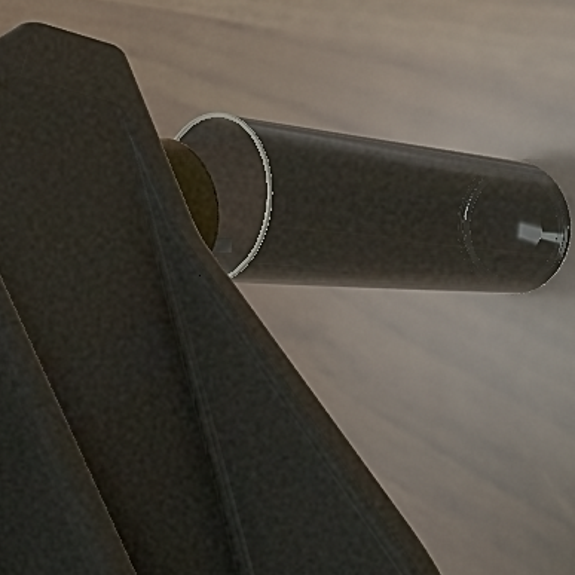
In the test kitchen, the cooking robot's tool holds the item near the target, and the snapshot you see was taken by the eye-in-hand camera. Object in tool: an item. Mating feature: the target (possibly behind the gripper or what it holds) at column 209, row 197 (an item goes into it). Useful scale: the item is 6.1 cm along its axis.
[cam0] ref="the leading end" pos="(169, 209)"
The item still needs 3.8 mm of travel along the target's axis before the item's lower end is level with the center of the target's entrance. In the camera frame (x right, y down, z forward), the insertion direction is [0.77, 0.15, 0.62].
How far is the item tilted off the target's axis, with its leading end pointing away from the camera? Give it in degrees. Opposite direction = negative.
4

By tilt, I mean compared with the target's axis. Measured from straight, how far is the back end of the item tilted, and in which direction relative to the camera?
4°, toward the camera

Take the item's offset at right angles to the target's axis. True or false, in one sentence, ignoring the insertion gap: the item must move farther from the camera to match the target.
False, it must not move farther from the camera.

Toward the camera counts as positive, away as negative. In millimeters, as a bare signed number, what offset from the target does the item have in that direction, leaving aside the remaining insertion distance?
-2.2

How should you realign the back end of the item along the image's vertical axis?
Tilt it up

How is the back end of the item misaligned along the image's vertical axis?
Tilted down
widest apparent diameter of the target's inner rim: 162 px
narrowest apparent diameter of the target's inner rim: 107 px
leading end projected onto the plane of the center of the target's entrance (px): (195, 211)
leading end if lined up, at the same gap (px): (183, 194)

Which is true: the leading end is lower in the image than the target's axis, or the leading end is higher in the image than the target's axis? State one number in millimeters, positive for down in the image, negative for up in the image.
1.7

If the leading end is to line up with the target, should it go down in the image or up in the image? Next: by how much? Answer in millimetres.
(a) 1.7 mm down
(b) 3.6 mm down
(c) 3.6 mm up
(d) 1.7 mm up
d
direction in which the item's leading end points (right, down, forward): [0.73, 0.00, 0.68]
